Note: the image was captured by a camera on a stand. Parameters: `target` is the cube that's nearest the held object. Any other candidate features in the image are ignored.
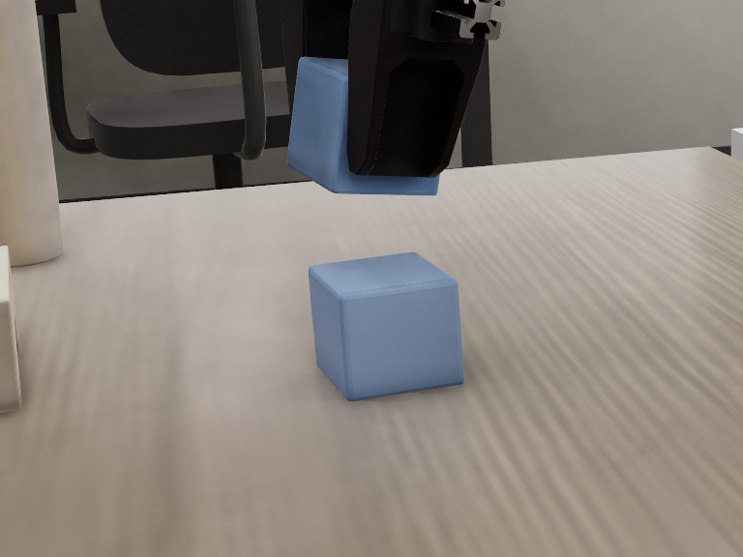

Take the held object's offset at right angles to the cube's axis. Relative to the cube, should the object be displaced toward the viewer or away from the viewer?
Toward the viewer
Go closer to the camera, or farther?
Closer.
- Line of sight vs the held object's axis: 78 degrees
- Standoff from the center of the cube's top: 19.4 mm
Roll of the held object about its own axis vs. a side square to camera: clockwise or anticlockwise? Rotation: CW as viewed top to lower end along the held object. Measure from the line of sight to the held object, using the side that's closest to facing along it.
Anticlockwise
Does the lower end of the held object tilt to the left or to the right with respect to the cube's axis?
Left
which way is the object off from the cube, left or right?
left
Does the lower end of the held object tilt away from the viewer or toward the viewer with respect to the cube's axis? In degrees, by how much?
Away, 1 degree
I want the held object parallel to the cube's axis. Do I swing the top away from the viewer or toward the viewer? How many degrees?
Away, 1 degree
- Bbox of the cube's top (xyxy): [306, 249, 458, 294]
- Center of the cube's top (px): (380, 270)
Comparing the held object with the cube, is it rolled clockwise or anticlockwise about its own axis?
Anticlockwise
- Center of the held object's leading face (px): (360, 180)
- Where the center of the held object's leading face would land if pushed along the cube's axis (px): (365, 255)
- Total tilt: 11 degrees
